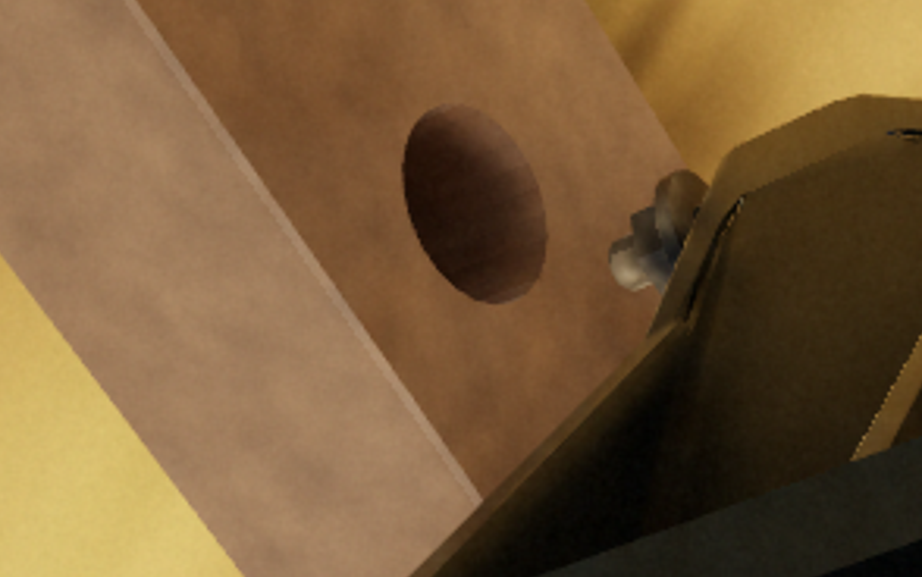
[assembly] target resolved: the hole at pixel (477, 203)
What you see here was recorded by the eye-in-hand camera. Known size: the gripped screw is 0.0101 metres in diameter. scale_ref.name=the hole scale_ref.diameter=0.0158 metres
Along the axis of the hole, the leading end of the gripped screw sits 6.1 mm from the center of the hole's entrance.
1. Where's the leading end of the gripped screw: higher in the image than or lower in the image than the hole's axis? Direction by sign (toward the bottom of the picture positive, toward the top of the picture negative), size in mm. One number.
+8.3

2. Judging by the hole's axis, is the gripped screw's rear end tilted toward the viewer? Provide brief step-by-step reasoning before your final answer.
If it were straight, the gripped screw would be seen about 55° from end-on
It's seen about 63° from end-on
Its rear end leans 63 - 55 = 8° away from the viewer, so its leading end points toward the viewer
Answer: no

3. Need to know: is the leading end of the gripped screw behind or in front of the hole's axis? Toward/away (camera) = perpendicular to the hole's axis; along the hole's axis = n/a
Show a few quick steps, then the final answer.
Leading end at [620, 267], hole at [477, 203]
Gap along the axis ≈ 6.1 mm
Pushed straight in, it lands at [560, 288]
Its miss has a component of 48.1 px away from the viewer
Scale that way ≈ 8.03 px/mm
Offset = 48.1 / 8.03 = 6.0 mm
Answer: behind

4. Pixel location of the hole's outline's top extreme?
[441, 104]

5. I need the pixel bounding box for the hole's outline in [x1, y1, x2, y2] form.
[402, 103, 547, 305]

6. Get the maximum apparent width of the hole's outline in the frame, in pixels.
210

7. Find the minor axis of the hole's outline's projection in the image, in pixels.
132

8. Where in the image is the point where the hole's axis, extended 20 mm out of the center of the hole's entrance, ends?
[687, 121]

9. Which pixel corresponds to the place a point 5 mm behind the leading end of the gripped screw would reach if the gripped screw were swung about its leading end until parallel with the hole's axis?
[671, 249]

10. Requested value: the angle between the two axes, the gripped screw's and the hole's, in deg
9
